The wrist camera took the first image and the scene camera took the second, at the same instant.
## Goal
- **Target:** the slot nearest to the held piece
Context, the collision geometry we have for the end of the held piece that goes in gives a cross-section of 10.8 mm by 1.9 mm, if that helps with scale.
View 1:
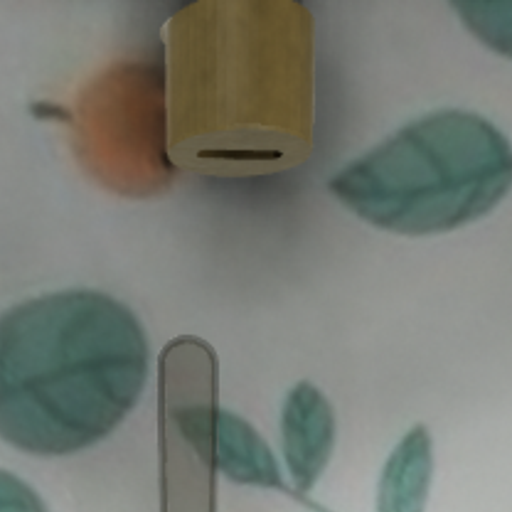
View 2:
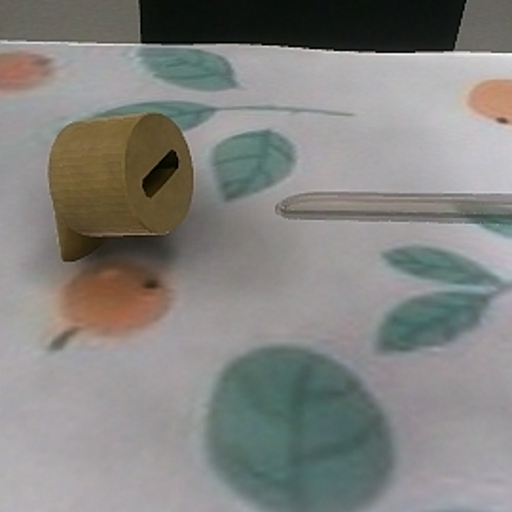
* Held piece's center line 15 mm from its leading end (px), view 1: (187, 428)
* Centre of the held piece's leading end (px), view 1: (187, 334)

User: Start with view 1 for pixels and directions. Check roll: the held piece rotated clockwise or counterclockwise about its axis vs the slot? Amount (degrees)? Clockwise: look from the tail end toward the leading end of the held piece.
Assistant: 14° clockwise
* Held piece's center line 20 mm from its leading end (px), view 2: (399, 209)
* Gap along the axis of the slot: 2.6 cm

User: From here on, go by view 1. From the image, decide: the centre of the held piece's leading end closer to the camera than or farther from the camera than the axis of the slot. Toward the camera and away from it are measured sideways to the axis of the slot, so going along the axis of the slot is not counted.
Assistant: Farther

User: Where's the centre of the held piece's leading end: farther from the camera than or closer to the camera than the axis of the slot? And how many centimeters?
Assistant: 0.2 cm farther

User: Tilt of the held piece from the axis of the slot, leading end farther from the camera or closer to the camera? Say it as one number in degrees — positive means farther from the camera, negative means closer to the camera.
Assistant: -5

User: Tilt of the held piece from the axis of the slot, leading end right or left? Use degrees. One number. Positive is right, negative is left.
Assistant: 1
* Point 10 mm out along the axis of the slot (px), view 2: (207, 170)
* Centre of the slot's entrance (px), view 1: (239, 154)
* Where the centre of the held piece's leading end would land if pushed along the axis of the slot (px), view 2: (147, 210)
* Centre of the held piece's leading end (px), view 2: (278, 204)
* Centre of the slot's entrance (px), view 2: (161, 173)
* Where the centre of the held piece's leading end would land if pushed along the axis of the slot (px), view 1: (187, 160)
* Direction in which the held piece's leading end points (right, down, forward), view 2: [-0.89, -0.09, 0.44]

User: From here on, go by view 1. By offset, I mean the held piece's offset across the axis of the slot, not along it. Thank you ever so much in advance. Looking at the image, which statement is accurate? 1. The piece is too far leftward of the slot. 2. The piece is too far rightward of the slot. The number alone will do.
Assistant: 1

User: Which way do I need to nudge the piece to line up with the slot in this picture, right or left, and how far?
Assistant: Right, 8 mm

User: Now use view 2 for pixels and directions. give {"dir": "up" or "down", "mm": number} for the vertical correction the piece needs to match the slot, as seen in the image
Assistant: {"dir": "up", "mm": 6}

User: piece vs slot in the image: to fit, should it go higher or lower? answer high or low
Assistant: high
